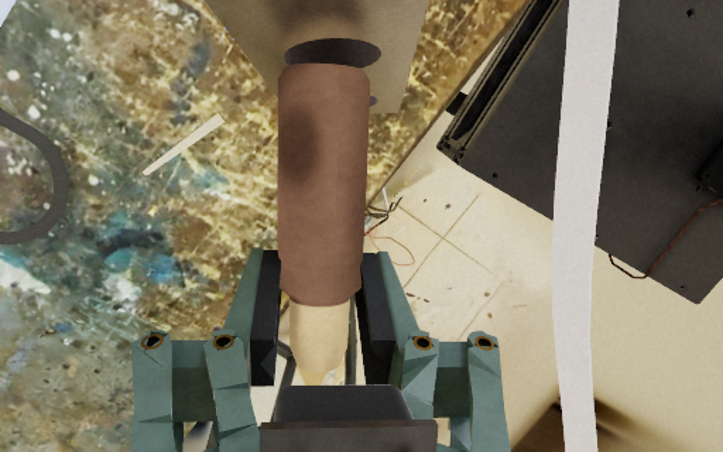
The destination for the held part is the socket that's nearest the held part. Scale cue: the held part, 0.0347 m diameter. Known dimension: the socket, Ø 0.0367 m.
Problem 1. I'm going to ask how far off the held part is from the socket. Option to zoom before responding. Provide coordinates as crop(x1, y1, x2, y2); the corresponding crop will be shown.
crop(130, 32, 550, 452)
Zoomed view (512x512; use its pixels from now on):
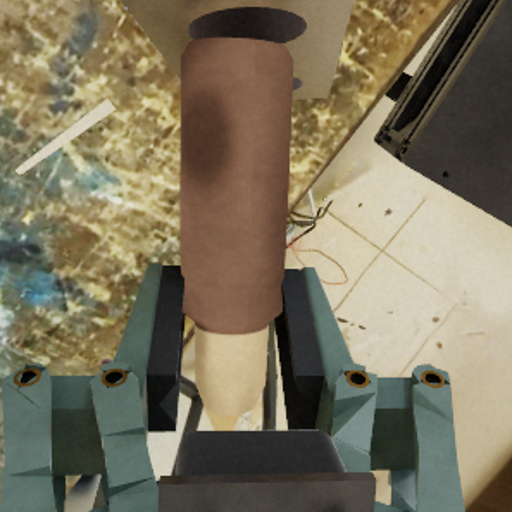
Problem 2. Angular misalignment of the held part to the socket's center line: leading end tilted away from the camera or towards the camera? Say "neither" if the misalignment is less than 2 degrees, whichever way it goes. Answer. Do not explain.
towards
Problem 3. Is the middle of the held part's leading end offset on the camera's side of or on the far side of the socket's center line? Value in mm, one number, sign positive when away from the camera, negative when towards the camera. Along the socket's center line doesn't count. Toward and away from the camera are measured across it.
0
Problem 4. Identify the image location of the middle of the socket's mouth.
(247, 30)
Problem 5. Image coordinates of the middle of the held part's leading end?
(238, 45)
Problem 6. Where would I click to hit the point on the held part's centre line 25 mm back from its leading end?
(236, 127)
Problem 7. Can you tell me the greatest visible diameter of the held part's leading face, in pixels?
103
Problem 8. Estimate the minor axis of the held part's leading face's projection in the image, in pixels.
16
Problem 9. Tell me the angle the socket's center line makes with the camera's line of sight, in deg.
70.8
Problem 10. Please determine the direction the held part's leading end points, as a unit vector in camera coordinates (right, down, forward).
[0.03, -0.99, -0.17]
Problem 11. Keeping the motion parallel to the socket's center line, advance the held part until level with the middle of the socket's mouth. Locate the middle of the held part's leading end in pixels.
(237, 30)
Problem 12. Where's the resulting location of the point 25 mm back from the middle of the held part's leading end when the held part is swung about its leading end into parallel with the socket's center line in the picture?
(242, 126)
